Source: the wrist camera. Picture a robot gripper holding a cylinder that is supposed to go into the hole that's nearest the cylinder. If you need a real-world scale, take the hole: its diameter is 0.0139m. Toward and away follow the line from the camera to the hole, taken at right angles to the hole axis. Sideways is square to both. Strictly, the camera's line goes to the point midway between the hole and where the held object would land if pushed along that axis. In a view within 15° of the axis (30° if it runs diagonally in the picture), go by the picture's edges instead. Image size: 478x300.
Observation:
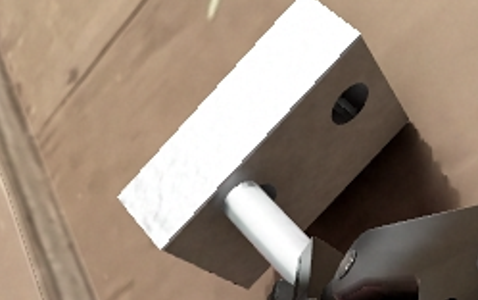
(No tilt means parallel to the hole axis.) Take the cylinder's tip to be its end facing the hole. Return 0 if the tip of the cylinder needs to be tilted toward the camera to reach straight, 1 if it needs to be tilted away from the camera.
1

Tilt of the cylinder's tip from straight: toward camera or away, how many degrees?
Toward, 6°

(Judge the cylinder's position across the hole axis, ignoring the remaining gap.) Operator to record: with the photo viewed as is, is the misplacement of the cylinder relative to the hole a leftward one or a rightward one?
Leftward

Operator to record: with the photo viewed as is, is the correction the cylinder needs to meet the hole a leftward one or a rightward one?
Rightward

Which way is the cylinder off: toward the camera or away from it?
Toward the camera, 9.9 mm.

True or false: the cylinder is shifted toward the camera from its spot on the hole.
True

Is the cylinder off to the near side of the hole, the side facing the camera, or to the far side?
near
